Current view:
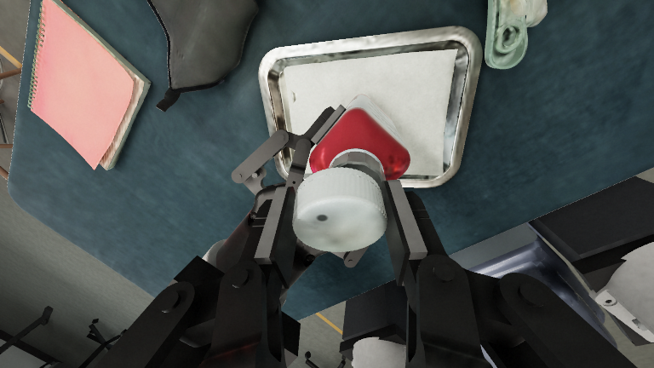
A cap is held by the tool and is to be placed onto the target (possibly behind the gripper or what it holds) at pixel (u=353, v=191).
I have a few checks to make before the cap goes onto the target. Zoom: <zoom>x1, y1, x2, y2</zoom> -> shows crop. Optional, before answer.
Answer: <zoom>270, 100, 430, 260</zoom>
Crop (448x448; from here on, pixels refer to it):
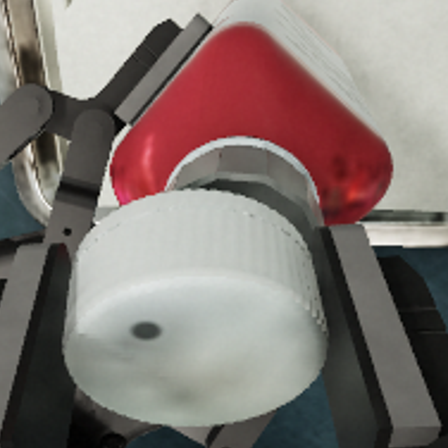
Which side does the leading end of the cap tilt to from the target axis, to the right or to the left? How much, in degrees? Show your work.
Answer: Leading end at (191, 278)
10 mm back along its center line: (193, 324)
If it were straight, that would be at (182, 310)
The difference has a component of 12.8 px to the right
At about 6.26 px/mm, that's 12.8 / 6.26 = 2.0 mm
Its tail end leans asin(2.0 / 10) = 12° that way, so its leading end points to the left
Final answer: 12 degrees left
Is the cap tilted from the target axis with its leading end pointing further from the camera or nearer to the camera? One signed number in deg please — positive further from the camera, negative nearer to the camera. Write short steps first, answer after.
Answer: If it were straight, the cap would be seen about 32° from end-on
It's seen about 48° from end-on
Its tail end leans 48 - 32 = 16° further from the camera, so its leading end points nearer to the camera
Final answer: -16
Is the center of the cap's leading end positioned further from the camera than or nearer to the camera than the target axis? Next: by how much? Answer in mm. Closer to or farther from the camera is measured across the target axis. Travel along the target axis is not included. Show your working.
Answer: Leading end at (191, 278), target at (233, 256)
Gap along the axis ≈ 13.8 mm
Pushed straight on, it lands at (200, 241)
Its miss has a component of 8.1 px nearer to the camera
Scale that way ≈ 4.53 px/mm
Offset = 8.1 / 4.53 = 1.8 mm
Final answer: 1.8 mm nearer
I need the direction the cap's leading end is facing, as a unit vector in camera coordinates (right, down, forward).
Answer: [0.00, -0.70, 0.72]
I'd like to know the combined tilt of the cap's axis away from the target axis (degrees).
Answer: 20
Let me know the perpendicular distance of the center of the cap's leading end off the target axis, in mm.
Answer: 7.0
